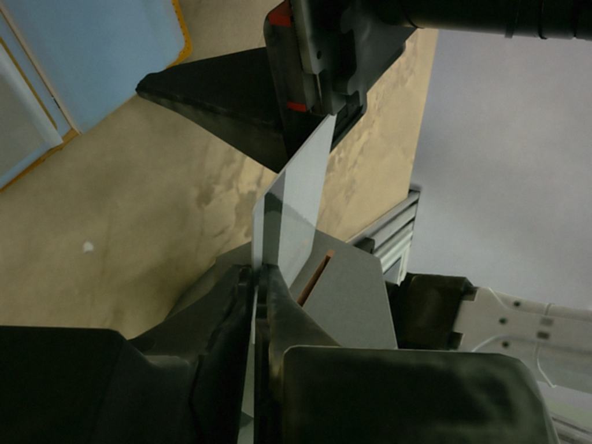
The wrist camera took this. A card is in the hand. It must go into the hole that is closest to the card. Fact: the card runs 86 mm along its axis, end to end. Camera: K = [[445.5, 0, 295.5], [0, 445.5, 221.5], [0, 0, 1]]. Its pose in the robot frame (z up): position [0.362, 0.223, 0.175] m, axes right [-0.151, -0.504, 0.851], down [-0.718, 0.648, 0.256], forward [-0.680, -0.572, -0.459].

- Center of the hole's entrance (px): x=302, y=299
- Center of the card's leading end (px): x=283, y=296
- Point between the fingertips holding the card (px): x=256, y=256
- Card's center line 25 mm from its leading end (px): x=287, y=264
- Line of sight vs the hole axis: 29.2°
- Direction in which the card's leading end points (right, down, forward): [-0.08, 0.64, 0.77]
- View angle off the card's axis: 30.4°
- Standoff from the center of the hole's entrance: 5.0 mm
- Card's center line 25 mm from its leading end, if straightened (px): x=287, y=265
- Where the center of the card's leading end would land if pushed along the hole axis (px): x=282, y=301
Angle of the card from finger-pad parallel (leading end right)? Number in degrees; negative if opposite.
-1.3
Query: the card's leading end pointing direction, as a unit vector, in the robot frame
[-0.97, 0.01, -0.26]
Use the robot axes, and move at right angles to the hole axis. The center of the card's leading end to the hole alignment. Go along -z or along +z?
+z
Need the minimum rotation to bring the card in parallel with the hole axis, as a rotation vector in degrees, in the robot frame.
[0, -1, 1]
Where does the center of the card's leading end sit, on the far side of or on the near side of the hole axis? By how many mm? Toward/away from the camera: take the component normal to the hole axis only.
2.7 mm to the near side
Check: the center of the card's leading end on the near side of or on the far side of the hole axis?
Near side
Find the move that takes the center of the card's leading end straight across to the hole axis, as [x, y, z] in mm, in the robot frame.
[-1.9, -5.7, 6.7]
